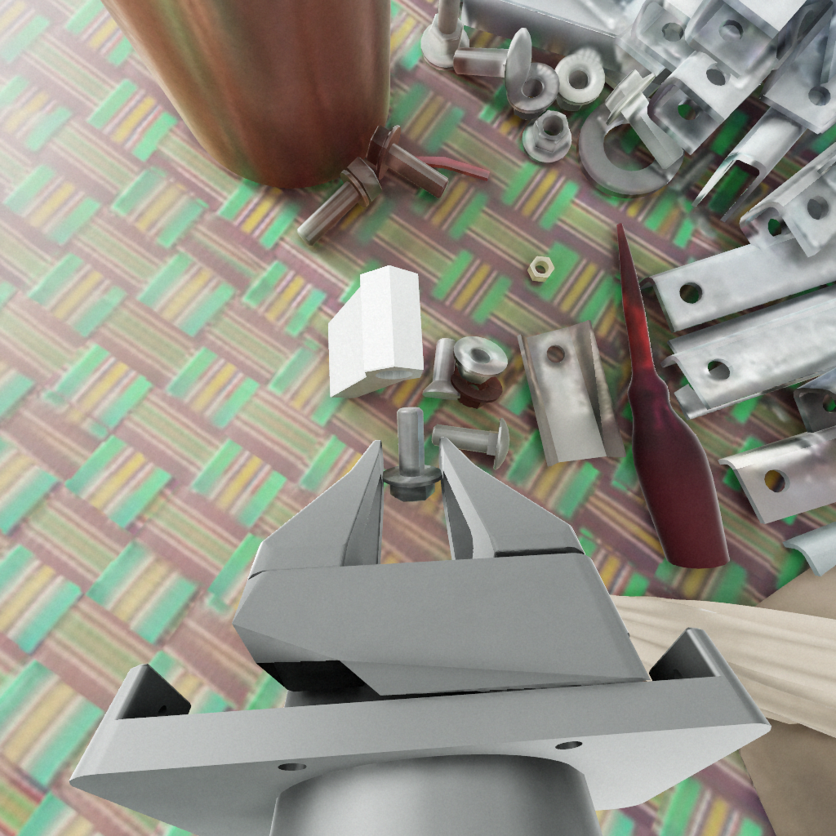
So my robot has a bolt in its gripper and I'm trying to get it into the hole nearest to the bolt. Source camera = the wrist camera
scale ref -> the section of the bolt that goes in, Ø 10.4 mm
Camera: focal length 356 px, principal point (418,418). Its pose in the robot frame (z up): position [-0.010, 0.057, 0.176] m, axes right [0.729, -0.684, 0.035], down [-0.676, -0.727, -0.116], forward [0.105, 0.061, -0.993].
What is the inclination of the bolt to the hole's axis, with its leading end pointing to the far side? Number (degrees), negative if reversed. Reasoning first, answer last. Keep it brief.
If it were straight, the bolt would be seen about 82° from end-on
It's seen about 97° from end-on
Its back end leans 97 - 82 = 15° to the far side, so its leading end points to the near side
Final answer: -15
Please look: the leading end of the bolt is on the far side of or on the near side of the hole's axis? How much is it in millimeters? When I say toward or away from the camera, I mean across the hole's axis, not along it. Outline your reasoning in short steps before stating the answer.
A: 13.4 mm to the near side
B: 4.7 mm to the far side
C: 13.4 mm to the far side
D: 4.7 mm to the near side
Leading end at (409,408), hole at (394,374)
Gap along the axis ≈ 12.7 mm
Pushed straight in, it lands at (408,377)
Its miss has a component of 2.8 px to the far side
Scale that way ≈ 0.59 px/mm
Offset = 2.8 / 0.59 = 4.7 mm
Final answer: B
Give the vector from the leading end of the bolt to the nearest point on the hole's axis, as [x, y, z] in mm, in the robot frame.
[-4.2, 3.5, 4.7]
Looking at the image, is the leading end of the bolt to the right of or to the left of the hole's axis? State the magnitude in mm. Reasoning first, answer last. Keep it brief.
Leading end at (409,408), hole at (394,374)
Gap along the axis ≈ 12.7 mm
Pushed straight in, it lands at (408,377)
Its miss has a component of 13.9 px right
Scale that way ≈ 2.55 px/mm
Offset = 13.9 / 2.55 = 5.5 mm
Final answer: 5.5 mm right
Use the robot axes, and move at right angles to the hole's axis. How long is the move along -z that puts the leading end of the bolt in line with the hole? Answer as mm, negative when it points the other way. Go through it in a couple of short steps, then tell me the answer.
Move right ≈ -5.5 mm, along [0.77, -0.64, 0.00]
Move to the far side ≈ -4.7 mm, along [0.00, 0.00, -1.00]
z: -5.5 × 0.0 + -4.7 × -1.0 = 4.7 mm
Final answer: -4.7
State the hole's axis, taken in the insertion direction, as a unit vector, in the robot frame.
[0.64, 0.77, 0.00]
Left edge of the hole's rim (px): (375,375)
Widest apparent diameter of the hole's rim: 37 px
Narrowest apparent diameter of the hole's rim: 9 px
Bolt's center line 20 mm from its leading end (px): (411,457)
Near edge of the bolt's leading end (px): (410,410)
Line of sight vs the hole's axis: 76 degrees
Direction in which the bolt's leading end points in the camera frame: [-0.03, -0.99, -0.15]
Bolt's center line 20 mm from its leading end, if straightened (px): (412,459)
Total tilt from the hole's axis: 15 degrees
